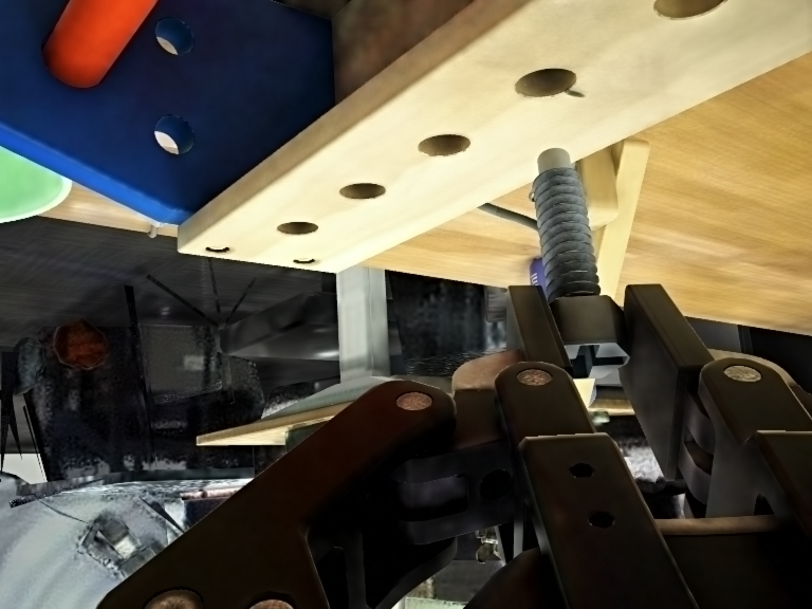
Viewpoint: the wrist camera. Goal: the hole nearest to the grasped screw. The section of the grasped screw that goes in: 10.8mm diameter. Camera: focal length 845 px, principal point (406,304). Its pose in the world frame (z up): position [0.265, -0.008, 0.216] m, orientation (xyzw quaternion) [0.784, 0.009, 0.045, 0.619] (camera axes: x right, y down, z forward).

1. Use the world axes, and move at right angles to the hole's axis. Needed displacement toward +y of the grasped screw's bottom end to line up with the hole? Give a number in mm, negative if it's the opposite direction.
-5.4
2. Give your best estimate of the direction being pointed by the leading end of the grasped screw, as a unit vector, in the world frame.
[0.04, -0.27, -0.96]
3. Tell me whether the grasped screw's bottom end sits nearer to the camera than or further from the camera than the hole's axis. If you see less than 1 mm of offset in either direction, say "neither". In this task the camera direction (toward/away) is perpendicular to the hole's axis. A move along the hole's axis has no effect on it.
Nearer
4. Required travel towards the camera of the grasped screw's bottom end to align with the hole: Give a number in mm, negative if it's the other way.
-5.7
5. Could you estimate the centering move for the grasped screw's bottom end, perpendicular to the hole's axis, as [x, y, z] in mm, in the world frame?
[1.8, -5.4, 0.0]
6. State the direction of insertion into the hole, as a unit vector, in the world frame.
[0.00, 0.00, -1.00]
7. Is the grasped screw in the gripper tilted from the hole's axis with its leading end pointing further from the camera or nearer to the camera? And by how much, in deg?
Further, 16°
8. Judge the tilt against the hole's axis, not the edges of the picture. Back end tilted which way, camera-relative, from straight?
Toward the camera.
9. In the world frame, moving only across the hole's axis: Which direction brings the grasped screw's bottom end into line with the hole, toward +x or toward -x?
+x
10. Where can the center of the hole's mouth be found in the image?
(546,83)
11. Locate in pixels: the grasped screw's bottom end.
(553,157)
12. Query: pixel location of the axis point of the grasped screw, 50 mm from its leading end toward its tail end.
(583,356)
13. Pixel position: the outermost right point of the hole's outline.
(576,79)
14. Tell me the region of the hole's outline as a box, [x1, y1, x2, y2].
[516, 68, 576, 98]
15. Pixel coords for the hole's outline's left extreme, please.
(515,88)
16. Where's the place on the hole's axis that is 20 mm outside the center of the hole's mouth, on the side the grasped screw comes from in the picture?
(554,162)
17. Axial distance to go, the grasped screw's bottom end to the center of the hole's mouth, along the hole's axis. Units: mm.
21.0 mm
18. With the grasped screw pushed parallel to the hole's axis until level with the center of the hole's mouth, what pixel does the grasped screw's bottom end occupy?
(544,72)
